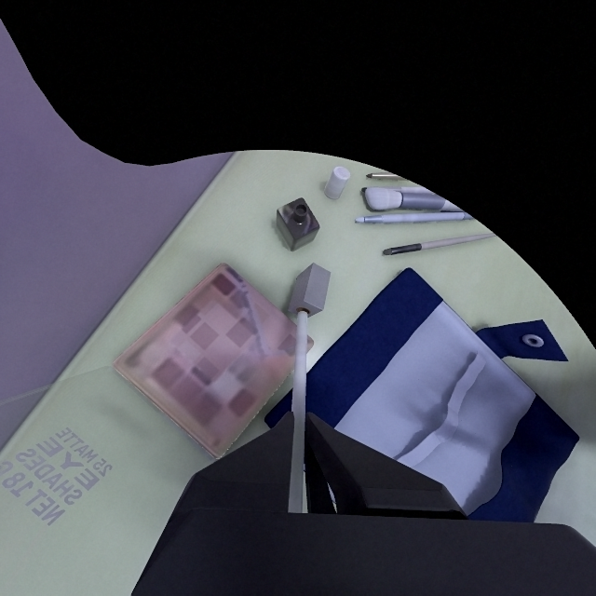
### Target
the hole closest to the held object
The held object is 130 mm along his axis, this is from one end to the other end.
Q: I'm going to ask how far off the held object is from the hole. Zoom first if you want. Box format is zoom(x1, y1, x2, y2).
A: zoom(250, 280, 350, 380)
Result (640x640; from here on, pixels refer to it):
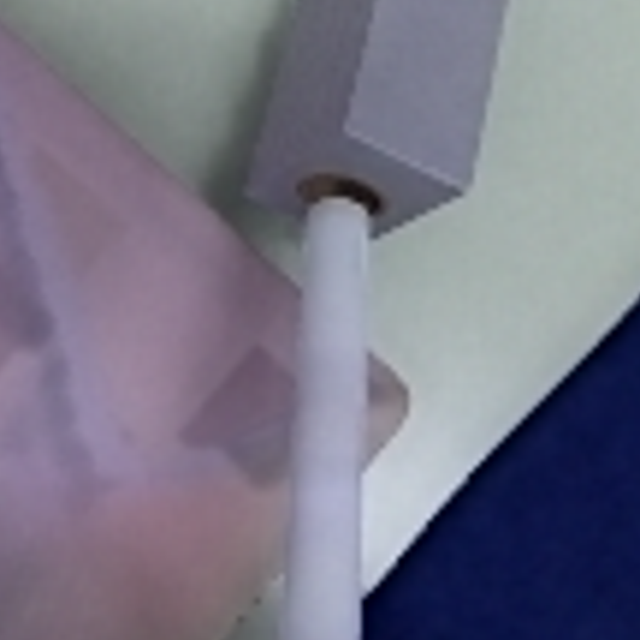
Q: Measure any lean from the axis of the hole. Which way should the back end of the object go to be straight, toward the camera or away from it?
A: Away from the camera, by 13°.
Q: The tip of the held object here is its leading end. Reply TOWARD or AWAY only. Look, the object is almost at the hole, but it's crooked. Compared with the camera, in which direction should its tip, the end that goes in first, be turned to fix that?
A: TOWARD
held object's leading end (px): (338, 210)
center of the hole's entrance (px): (342, 197)
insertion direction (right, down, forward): [0.23, -0.85, 0.47]
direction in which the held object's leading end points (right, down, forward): [0.05, -0.75, 0.66]
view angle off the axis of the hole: 65°
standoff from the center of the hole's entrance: 3.4 mm
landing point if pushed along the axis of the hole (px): (345, 184)
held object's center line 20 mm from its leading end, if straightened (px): (298, 373)
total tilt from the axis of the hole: 16°
